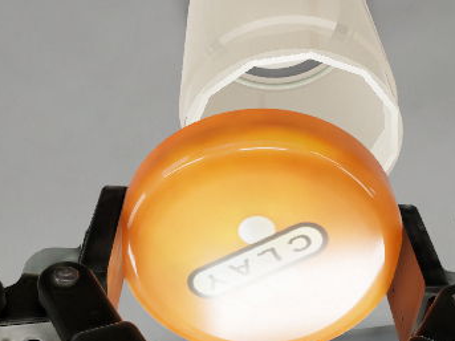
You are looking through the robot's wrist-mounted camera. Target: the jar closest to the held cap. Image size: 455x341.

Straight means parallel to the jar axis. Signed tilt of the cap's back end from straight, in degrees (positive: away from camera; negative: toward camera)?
-8°
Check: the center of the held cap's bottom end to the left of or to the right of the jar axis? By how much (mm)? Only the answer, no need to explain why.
Left, 12 mm
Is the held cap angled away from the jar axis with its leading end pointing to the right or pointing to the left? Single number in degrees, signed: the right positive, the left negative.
0
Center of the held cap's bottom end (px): [259, 228]
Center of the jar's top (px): [294, 145]
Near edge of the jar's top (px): [287, 53]
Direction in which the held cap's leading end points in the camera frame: [-0.01, -0.51, 0.86]
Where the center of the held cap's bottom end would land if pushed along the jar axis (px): [255, 147]
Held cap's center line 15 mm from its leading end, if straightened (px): [262, 271]
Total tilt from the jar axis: 8°
